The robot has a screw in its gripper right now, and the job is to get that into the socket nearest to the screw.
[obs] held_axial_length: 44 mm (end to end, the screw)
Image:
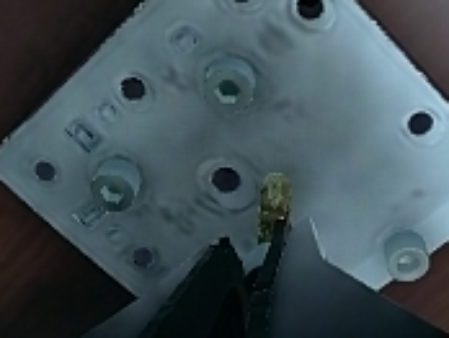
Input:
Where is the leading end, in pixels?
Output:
[275, 183]
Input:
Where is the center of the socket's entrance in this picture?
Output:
[225, 180]
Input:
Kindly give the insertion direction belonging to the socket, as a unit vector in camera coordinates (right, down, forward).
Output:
[0.07, -0.30, 0.95]
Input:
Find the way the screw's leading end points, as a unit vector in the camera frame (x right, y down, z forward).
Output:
[0.05, -0.30, 0.95]
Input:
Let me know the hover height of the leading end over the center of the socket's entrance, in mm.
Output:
9.4 mm
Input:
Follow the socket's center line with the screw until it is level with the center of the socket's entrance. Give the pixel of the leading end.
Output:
[276, 166]
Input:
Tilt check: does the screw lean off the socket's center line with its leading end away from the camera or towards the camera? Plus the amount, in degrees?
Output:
away, 1 deg
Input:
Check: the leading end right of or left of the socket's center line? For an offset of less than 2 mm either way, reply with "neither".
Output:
right
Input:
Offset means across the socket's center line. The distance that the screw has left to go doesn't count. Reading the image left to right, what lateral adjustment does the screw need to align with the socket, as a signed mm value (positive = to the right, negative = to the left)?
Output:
-13.3 mm
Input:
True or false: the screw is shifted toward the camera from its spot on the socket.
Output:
True
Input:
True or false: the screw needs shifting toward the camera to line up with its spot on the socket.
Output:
False
